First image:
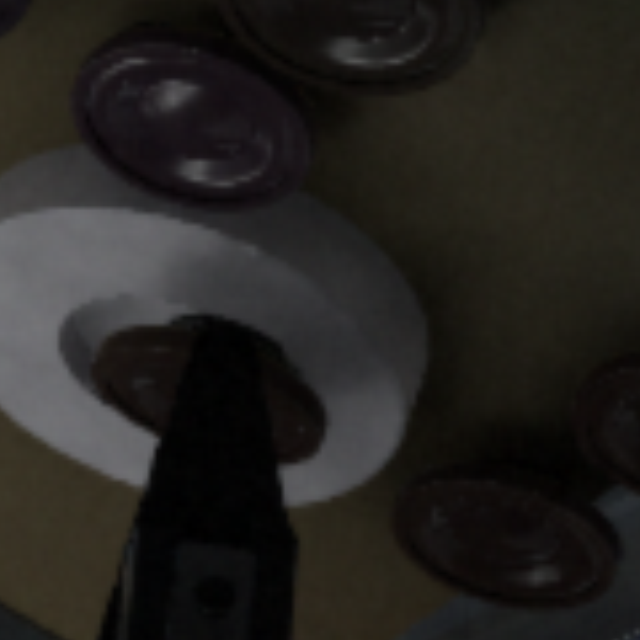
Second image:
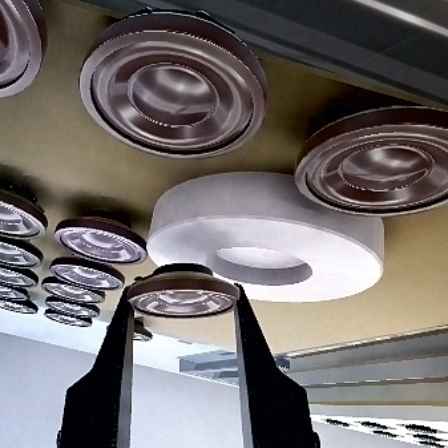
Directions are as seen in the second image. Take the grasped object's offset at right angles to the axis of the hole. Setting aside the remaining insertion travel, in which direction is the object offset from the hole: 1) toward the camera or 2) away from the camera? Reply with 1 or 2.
1
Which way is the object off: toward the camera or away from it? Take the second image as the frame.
Toward the camera, 8 mm.
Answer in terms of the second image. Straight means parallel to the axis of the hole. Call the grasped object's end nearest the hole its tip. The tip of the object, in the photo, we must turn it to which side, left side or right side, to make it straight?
right
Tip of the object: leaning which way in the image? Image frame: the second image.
Left
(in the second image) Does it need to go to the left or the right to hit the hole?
right
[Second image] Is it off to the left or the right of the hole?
left
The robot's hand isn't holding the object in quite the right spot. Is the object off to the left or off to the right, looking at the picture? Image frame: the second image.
It's off to the left.
